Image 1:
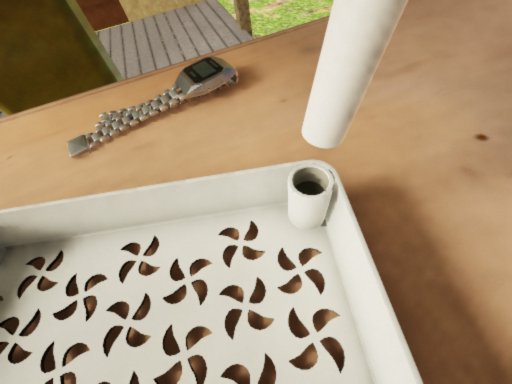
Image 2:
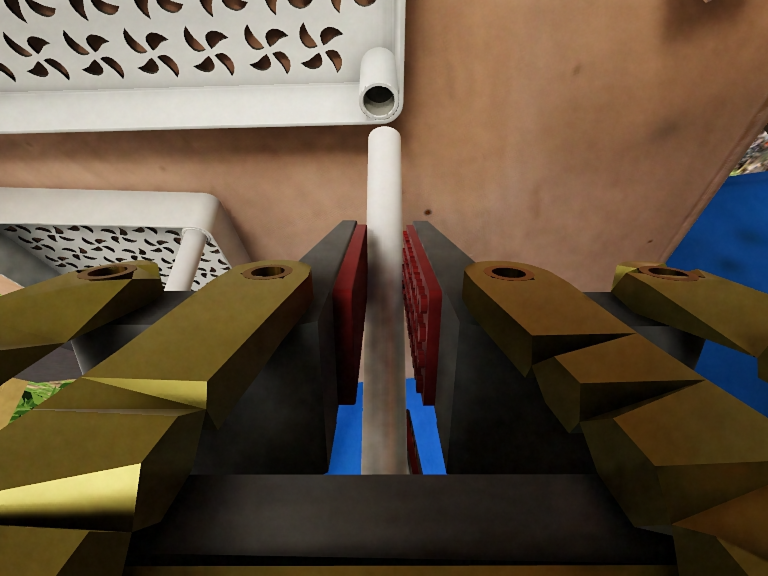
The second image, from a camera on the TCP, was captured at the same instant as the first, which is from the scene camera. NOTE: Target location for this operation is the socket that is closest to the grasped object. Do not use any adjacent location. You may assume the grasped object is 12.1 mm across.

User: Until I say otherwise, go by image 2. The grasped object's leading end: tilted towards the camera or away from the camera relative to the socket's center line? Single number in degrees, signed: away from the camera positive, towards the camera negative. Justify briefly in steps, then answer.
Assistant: Leading end at (384,138)
50 mm back along its center line: (384,258)
If it were straight, that would be at (385,246)
The difference has a component of 13.6 px away from the camera
At about 1.82 px/mm, that's 13.6 / 1.82 = 7.5 mm
Its tail end leans asin(7.5 / 50) = 9° that way, so its leading end points towards the camera
=> -9
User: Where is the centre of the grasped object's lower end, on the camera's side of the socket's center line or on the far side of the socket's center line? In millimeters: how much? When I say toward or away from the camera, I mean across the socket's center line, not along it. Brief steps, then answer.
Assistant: Image 2: leading end at (384,138), socket at (379,102)
Image 1: leading end at (322,134), socket at (310,179)
Let g be the gap along the axis, d the offset away from image 2's camera, and s the offset to the right in image 2
s ≈ 2.1 mm
In image 2 it looks 12.1 mm out along the axis: 0.54 g + 0.84 d - 0.01 s = 12.1
In image 1 it looks 1.5 mm across the axis (right is positive): 0.95 d - 0.31 s = 1.5
Solving: g = 18.9 mm, d = 2.3 mm
=> far side, 2.3 mm
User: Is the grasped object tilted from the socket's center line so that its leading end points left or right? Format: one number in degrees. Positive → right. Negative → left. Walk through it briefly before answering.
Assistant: Leading end at (384,138)
50 mm back along its center line: (384,258)
If it were straight, that would be at (385,246)
The difference has a component of 0.9 px left
At about 3.16 px/mm, that's 0.9 / 3.16 = 0.3 mm
Its tail end leans asin(0.3 / 50) = 0° that way
=> 0
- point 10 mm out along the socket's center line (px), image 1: (313,161)
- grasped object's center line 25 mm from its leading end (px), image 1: (356,37)
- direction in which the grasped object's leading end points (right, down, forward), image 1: [-0.03, 0.56, 0.82]
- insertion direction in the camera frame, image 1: [0.12, 0.56, 0.82]
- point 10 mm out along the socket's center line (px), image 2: (379,118)
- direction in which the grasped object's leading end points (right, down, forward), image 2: [0.00, -0.94, 0.35]
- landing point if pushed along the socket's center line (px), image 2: (384,107)
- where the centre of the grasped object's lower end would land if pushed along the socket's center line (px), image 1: (315,174)
